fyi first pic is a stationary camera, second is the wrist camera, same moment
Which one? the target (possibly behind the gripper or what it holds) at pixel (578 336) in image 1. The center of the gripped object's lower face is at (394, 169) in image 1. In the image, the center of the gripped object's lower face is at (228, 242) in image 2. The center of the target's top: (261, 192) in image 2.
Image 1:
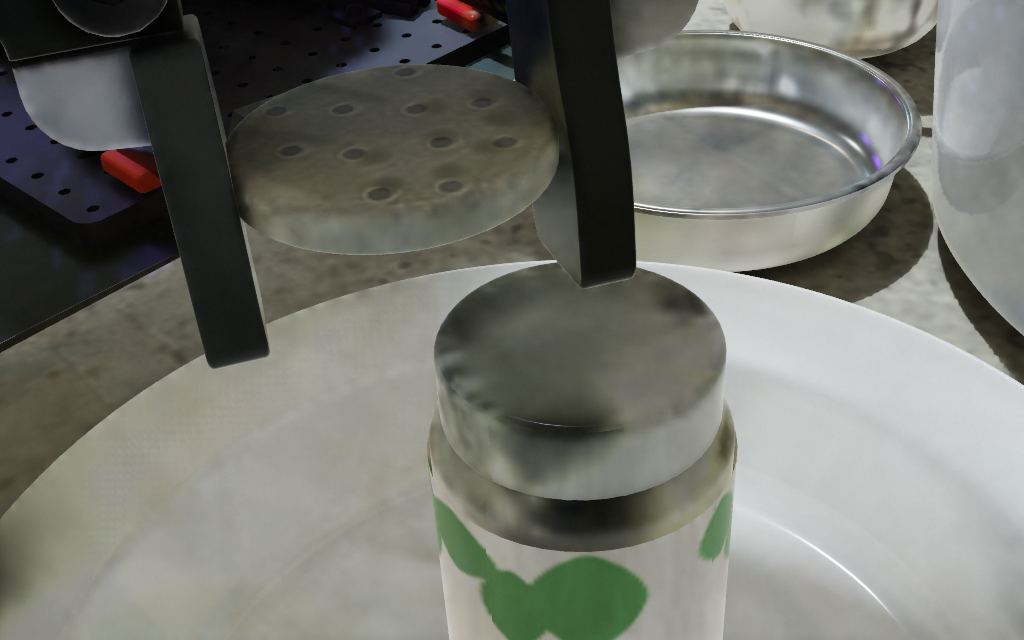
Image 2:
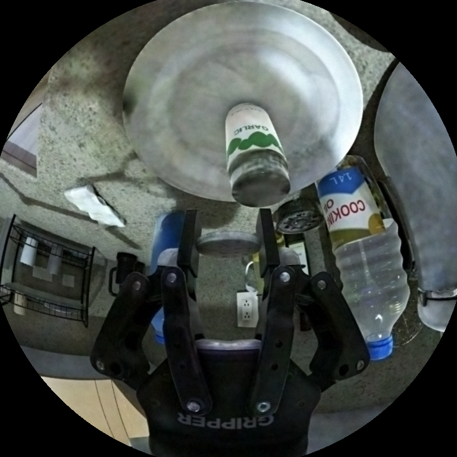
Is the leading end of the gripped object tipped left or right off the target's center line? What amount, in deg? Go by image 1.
Right, 1°
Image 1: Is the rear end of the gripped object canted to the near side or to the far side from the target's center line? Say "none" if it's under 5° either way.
none
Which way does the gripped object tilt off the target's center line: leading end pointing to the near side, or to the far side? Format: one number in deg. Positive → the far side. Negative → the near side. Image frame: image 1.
0
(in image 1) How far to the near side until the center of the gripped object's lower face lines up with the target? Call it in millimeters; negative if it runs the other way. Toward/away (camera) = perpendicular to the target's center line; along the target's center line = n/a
-9
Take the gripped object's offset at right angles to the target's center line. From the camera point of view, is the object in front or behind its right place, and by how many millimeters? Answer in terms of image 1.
In front, 9 mm
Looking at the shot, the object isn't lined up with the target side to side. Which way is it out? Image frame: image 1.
Left
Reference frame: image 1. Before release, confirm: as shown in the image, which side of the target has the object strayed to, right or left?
Left
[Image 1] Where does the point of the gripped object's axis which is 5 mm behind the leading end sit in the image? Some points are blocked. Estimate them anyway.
(388, 131)
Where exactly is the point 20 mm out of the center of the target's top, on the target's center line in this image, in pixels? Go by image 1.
(575, 213)
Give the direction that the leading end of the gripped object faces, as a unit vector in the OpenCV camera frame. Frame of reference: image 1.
[0.06, 0.81, 0.58]
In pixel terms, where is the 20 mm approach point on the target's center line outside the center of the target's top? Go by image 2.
(265, 219)
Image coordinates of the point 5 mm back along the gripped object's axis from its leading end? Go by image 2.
(228, 250)
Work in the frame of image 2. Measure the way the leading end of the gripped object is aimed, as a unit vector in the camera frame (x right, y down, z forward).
[-0.01, -0.91, 0.41]
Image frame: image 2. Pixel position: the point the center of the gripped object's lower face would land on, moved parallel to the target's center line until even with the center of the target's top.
(227, 196)
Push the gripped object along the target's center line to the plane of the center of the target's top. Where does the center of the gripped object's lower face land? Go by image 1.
(420, 388)
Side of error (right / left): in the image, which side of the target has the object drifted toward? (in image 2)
Left
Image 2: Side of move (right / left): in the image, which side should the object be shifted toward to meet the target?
Right
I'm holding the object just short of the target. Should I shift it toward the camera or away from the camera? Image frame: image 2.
I should shift it toward the camera.
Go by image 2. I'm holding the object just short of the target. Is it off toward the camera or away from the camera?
It's off away from the camera.
